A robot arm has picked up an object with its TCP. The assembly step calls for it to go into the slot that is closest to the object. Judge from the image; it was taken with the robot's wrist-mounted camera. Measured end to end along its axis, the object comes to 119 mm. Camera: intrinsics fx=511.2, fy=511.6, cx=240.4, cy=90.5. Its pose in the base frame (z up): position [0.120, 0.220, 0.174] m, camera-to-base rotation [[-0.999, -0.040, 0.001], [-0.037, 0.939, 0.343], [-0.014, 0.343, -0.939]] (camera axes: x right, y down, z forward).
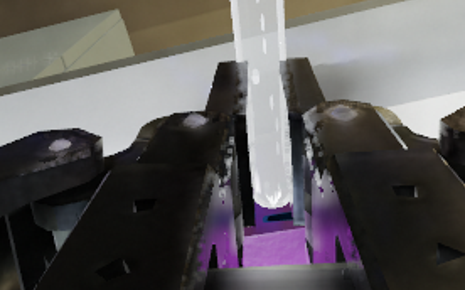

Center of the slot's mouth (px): [288, 216]
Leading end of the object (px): [273, 206]
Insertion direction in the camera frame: [0.19, 0.92, 0.33]
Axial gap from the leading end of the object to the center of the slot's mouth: 5.3 mm
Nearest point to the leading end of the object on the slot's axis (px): [285, 200]
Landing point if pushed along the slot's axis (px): [277, 222]
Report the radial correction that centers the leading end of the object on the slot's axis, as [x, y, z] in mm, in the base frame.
[-3.2, -0.8, -1.8]
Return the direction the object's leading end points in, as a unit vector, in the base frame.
[-0.12, 0.96, -0.25]
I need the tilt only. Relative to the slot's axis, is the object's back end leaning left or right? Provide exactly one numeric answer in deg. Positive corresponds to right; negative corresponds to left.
5
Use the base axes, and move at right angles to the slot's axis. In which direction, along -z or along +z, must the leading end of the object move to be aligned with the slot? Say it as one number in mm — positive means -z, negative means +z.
1.8
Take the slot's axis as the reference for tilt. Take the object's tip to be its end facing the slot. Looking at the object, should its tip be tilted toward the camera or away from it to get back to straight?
toward
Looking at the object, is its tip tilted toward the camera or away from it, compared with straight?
away
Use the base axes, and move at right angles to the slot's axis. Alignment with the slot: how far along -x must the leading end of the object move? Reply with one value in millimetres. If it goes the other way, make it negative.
3.2
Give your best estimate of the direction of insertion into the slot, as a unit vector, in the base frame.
[-0.23, 0.97, 0.00]
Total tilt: 15°
